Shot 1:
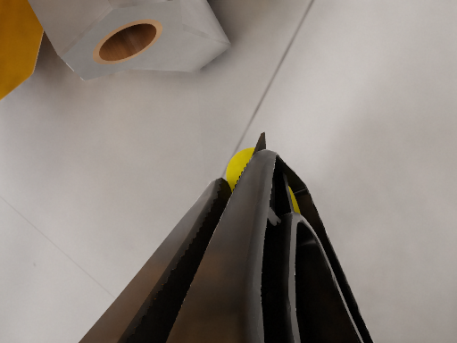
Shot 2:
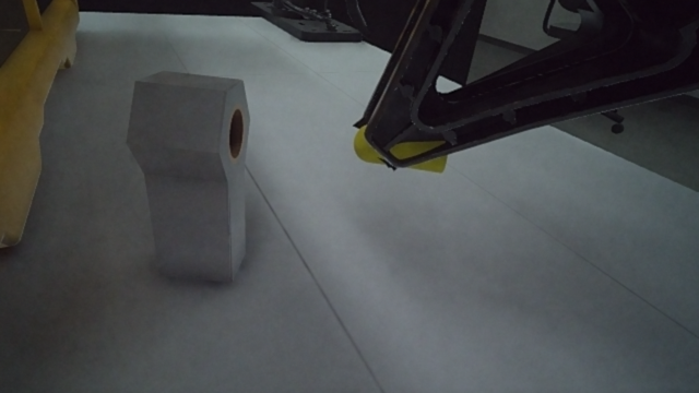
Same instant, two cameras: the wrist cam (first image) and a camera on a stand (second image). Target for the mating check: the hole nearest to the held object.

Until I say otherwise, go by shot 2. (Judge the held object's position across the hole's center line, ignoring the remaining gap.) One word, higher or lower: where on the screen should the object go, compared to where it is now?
lower

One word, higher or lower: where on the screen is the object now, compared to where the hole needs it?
higher

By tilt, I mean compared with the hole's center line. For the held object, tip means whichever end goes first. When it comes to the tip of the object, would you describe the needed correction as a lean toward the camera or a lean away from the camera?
Toward

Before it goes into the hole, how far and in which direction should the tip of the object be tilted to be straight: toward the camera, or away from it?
6° toward the camera

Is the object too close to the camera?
No.

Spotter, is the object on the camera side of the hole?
No
